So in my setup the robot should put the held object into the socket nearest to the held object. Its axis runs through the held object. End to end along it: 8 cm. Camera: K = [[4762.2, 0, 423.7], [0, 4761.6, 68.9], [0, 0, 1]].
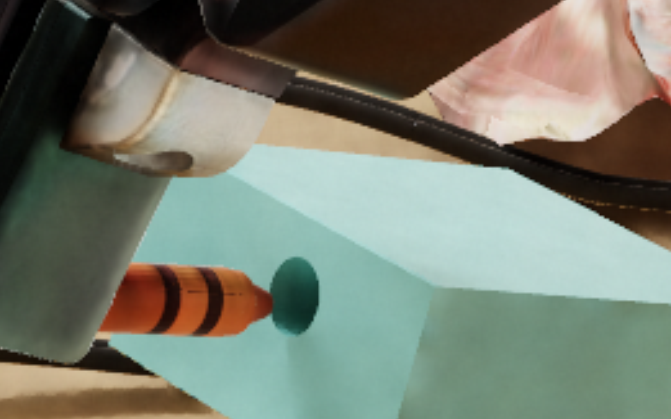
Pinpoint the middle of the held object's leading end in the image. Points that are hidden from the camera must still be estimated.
(265, 304)

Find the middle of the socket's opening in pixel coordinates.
(294, 296)

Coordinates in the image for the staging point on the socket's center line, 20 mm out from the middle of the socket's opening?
(158, 287)

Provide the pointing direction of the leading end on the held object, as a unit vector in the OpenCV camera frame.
[0.70, 0.07, 0.71]

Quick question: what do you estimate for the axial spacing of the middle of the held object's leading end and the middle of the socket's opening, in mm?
2.0

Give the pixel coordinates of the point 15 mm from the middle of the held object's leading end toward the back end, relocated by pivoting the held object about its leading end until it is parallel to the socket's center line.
(164, 297)

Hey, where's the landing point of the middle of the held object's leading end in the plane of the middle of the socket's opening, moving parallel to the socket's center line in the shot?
(278, 305)

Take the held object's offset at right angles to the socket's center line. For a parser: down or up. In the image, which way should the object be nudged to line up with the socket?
up

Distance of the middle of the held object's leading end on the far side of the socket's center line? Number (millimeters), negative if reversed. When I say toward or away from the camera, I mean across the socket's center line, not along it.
2.6

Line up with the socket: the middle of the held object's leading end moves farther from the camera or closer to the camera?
closer

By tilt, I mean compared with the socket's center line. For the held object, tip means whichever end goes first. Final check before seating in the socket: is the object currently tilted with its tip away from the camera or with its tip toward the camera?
It is tilted with its tip 3° away from the camera.
